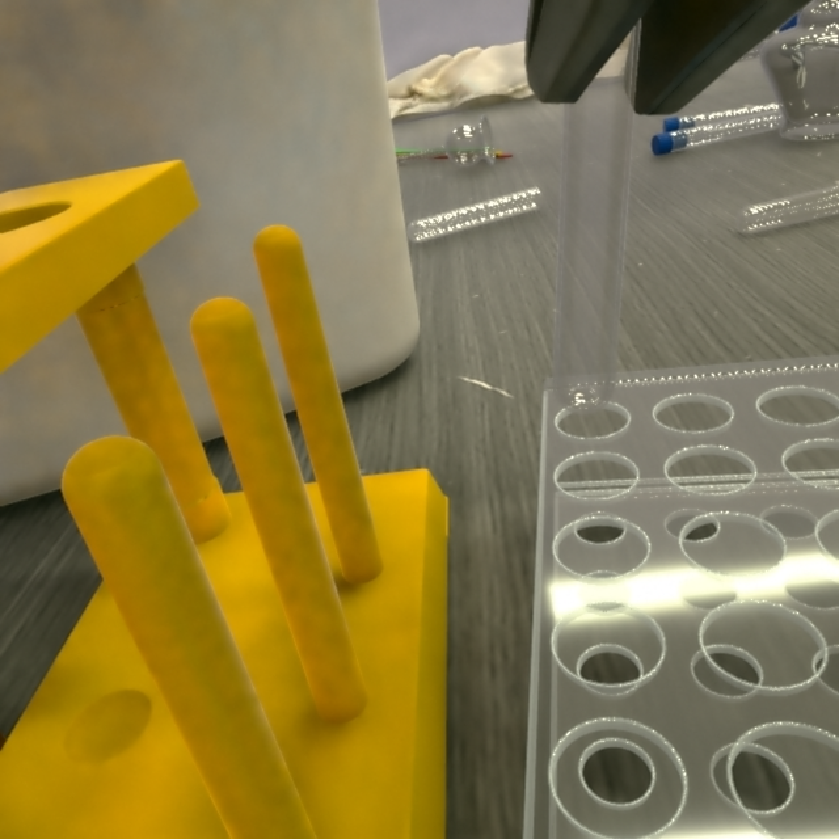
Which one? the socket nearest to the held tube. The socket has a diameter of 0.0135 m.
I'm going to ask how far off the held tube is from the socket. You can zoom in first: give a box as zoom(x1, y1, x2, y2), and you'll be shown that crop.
zoom(400, 170, 700, 470)
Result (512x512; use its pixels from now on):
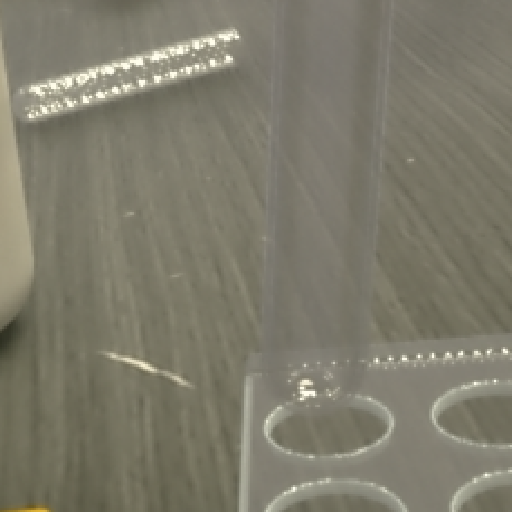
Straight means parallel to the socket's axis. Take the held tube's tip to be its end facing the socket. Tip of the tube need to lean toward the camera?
No
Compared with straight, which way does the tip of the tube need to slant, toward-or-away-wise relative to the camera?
Away from the camera
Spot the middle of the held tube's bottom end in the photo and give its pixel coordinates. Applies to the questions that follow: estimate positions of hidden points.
(310, 414)
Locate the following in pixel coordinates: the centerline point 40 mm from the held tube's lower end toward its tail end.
(331, 42)
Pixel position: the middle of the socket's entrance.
(327, 423)
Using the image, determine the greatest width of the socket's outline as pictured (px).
121 px
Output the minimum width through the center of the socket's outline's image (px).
60 px
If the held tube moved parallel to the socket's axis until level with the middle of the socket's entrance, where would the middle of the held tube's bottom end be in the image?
(312, 435)
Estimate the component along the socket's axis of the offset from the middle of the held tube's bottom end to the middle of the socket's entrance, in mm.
2.8 mm
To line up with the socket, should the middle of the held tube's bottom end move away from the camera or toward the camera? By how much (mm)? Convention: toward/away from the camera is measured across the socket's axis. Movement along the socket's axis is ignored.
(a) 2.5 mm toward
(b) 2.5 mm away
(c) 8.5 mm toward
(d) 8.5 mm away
b
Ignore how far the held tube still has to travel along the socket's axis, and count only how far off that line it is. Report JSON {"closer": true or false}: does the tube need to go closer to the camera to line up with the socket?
{"closer": false}
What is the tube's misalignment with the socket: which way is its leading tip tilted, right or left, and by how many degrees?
Left, 7 degrees
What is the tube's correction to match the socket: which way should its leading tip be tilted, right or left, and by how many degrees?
Right, 7 degrees
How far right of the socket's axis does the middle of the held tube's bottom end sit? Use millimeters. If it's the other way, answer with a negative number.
-1.8
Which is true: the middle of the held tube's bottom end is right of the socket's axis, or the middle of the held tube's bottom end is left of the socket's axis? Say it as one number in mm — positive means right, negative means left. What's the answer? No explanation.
-1.8
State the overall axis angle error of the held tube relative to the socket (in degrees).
16 degrees
